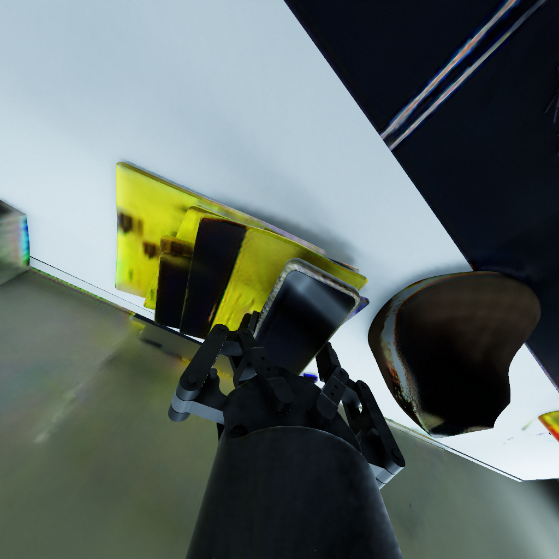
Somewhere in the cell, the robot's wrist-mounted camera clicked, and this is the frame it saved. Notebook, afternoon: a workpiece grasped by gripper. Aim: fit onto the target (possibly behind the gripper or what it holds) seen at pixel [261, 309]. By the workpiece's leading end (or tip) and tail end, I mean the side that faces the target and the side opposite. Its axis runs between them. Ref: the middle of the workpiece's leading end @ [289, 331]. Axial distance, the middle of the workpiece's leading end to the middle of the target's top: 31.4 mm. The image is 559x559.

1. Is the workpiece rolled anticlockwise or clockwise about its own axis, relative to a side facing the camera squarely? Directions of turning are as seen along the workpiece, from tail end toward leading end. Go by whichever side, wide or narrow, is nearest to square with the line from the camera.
clockwise

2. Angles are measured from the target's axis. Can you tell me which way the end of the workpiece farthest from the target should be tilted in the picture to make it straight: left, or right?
Right

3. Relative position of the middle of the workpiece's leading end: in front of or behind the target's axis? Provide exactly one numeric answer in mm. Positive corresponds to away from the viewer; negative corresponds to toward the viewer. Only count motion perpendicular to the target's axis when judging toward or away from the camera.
-2.0

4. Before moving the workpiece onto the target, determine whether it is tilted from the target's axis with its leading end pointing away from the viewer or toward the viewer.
away

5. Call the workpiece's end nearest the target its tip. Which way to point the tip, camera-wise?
Toward the camera.

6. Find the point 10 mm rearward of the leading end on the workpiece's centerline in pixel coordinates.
[289, 338]

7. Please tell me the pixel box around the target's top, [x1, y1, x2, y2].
[177, 205, 372, 363]

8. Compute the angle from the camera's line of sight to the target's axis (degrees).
46.9

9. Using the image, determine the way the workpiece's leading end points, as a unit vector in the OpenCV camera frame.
[0.10, -0.46, 0.88]

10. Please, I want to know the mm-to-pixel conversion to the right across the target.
0.8

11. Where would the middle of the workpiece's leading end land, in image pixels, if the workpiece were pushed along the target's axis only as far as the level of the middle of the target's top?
[289, 309]
